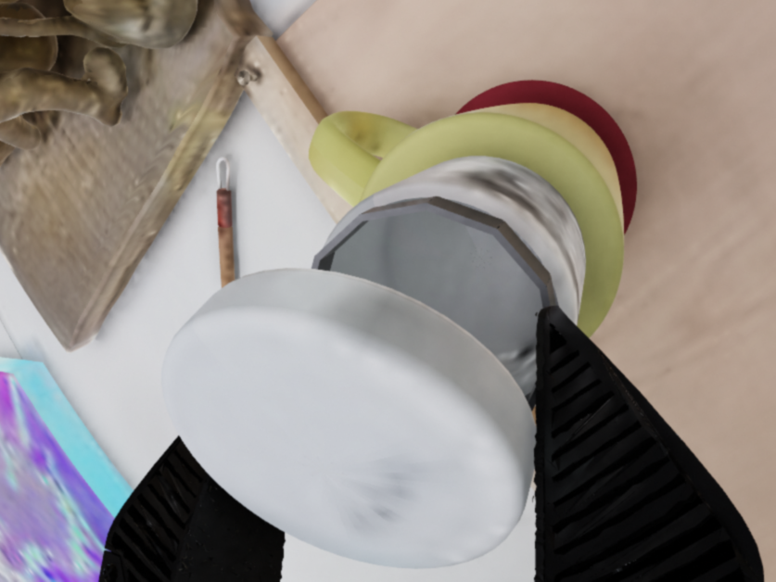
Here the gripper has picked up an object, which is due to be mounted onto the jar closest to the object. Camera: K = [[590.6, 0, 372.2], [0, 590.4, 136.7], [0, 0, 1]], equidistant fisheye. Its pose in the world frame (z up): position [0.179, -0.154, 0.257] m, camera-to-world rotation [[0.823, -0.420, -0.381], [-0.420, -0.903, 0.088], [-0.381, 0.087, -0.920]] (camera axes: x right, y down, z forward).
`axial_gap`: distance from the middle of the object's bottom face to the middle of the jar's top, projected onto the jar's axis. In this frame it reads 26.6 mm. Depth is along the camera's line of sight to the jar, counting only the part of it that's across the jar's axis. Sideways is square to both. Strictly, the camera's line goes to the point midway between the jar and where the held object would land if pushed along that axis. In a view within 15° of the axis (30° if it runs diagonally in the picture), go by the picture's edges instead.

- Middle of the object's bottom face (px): [350, 420]
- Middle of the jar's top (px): [421, 336]
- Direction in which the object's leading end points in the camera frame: [0.35, -0.36, 0.86]
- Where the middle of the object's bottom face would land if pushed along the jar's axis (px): [406, 354]
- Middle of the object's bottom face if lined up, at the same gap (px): [367, 401]
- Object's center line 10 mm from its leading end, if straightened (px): [322, 453]
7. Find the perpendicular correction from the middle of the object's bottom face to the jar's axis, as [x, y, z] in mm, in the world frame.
[4.7, 2.7, 0.0]
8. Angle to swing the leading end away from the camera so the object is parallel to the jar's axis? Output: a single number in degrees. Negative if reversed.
13
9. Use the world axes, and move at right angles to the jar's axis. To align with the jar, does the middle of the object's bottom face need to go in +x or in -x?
+x
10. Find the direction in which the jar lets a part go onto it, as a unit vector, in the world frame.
[0.00, 0.00, -1.00]
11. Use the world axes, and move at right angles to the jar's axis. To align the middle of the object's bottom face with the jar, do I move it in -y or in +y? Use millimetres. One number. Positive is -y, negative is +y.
-2.7
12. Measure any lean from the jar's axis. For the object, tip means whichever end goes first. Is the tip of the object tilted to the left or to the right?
The tip is tilted to the left.
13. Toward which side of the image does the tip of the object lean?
Left
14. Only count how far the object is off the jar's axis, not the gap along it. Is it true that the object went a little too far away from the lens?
Yes
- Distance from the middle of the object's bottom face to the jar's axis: 5.4 mm
